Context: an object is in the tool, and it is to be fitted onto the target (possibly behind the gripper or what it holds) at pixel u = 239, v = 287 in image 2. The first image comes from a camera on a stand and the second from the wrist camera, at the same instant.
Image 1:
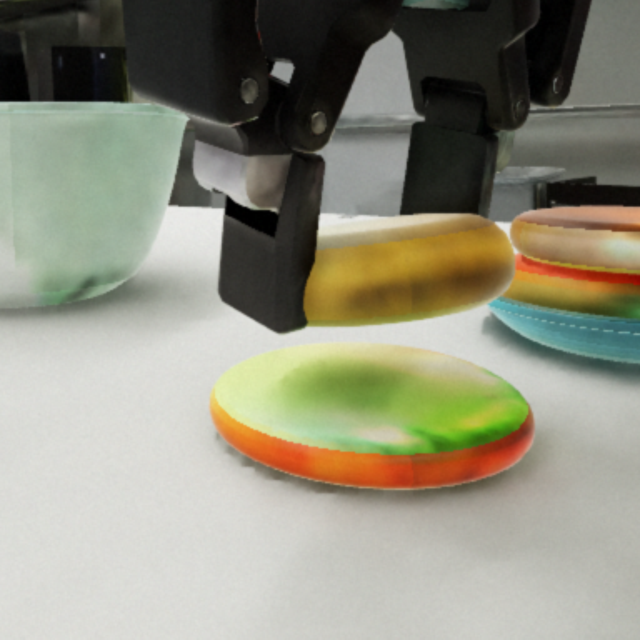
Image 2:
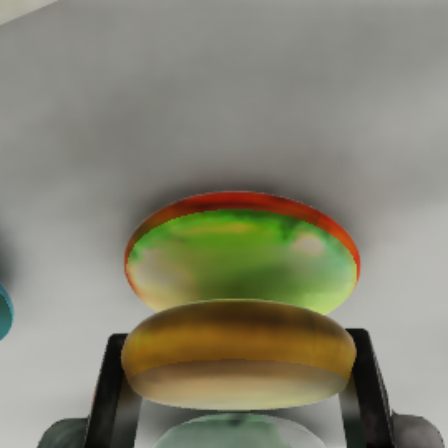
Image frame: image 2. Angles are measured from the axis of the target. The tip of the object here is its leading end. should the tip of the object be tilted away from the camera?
yes

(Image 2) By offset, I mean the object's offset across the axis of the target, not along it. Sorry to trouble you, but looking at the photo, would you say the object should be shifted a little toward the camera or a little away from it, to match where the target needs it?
away

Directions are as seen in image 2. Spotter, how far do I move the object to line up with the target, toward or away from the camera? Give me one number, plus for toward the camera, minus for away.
-5 mm

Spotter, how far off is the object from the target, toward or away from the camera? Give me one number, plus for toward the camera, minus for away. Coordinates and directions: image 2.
+5 mm

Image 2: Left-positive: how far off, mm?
-1 mm

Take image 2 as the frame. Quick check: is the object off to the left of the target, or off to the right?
It's off to the right.
